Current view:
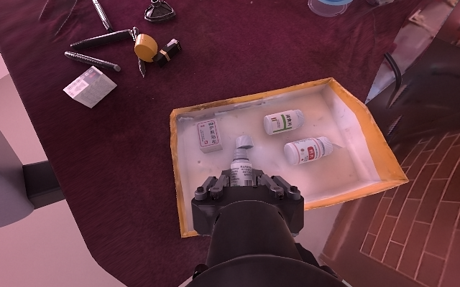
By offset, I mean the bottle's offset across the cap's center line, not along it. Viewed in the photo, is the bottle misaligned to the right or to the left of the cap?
Left

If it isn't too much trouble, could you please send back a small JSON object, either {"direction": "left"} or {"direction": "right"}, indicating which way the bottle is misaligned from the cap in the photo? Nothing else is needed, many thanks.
{"direction": "left"}

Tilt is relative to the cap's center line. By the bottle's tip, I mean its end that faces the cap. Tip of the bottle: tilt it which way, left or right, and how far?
7° to the left
